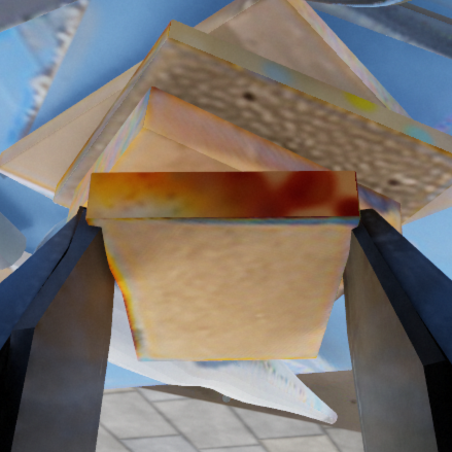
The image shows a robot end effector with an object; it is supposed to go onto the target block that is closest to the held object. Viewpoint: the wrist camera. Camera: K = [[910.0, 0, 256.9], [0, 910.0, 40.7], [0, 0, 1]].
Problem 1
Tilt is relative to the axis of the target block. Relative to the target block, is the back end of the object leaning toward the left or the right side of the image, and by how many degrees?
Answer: Toward the right side, 5 degrees
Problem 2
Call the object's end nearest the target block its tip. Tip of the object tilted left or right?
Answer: Left
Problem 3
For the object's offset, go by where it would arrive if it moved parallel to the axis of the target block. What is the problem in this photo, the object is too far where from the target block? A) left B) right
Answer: A
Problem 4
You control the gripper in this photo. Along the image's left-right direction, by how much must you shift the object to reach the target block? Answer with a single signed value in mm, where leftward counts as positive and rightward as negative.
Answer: -2 mm
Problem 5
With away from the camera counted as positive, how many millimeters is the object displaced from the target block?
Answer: -2 mm
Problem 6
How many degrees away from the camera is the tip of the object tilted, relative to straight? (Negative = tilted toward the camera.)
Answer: -4°
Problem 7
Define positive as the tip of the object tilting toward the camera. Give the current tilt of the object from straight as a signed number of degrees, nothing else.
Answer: 4
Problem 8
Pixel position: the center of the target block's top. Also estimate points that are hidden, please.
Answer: (238, 235)
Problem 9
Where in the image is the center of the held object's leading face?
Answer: (225, 256)
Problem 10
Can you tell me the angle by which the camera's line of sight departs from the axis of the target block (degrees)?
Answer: 58°
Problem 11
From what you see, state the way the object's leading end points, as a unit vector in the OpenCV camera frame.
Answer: [-0.02, -0.76, 0.65]
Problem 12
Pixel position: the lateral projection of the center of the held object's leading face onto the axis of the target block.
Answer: (235, 263)
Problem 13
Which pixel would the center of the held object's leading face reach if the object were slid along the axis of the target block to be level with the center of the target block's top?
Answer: (228, 228)
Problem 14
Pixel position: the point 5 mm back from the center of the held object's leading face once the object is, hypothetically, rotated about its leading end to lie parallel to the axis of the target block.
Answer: (223, 282)
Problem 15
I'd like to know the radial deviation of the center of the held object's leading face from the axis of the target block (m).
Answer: 0.003 m
